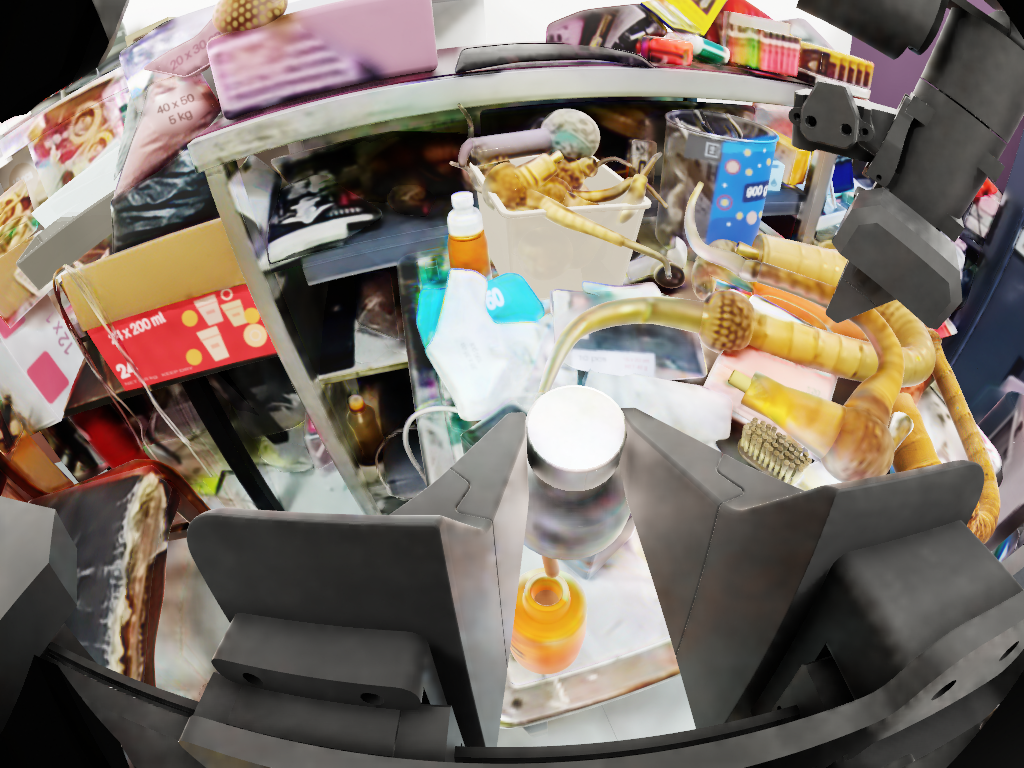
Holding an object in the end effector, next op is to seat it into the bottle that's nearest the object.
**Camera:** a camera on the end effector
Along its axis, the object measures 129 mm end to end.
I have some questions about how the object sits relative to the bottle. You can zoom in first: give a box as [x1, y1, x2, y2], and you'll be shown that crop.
[480, 520, 580, 620]
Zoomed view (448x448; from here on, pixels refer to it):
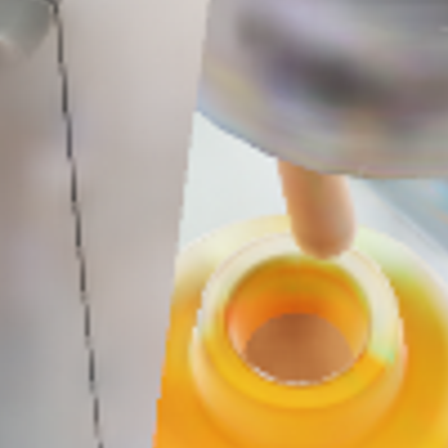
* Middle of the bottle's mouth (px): (299, 317)
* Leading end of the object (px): (324, 230)
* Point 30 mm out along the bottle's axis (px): (302, 207)
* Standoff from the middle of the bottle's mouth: 6.3 mm
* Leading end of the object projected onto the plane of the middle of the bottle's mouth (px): (323, 252)
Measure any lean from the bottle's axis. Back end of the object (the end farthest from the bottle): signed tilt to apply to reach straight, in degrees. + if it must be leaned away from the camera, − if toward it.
8.0°
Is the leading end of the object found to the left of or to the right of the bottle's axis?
Right
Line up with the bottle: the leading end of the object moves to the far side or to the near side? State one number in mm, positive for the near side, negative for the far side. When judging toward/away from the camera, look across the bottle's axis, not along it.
7.5
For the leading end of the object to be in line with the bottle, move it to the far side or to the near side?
Near side
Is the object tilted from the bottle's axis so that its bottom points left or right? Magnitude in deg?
Left, 1.0 degrees
